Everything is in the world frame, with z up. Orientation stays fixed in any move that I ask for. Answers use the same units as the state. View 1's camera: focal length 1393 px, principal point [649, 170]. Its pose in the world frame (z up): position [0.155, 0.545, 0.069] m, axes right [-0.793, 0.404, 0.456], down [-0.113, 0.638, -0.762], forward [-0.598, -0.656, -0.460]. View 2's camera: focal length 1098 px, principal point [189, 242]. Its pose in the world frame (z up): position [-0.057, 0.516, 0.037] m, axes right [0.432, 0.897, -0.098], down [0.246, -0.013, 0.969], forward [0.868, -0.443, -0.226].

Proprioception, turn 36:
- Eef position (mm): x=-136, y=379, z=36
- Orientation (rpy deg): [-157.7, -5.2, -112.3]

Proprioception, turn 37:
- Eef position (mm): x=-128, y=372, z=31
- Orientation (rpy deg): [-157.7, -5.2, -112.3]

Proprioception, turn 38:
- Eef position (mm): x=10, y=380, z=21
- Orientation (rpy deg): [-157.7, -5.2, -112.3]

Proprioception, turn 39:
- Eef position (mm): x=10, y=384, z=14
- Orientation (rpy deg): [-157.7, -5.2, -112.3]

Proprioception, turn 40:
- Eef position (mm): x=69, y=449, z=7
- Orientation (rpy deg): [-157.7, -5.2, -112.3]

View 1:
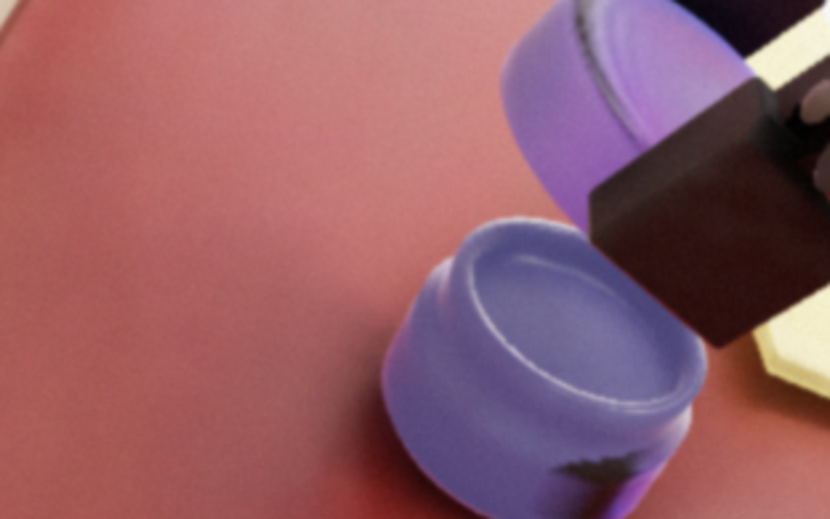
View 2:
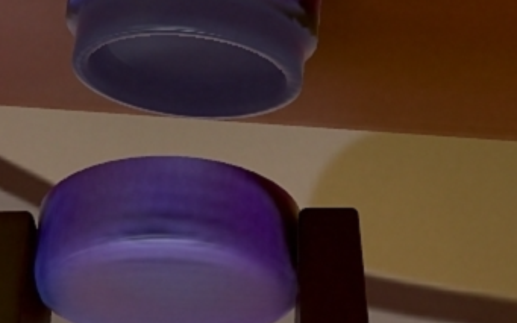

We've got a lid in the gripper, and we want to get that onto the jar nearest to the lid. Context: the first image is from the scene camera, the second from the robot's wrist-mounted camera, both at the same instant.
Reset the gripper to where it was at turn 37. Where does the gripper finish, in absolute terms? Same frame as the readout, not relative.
x=-128, y=372, z=31

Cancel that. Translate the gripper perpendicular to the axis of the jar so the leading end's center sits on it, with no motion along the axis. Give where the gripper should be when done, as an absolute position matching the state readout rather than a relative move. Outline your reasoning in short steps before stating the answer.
Now at x=69, y=449, z=7
Move by x=-3, y=2, z=0
x: 69 - 3 = 66
y: 449 + 2 = 451
z: 7 + 0 = 7
Final answer: x=66, y=451, z=7
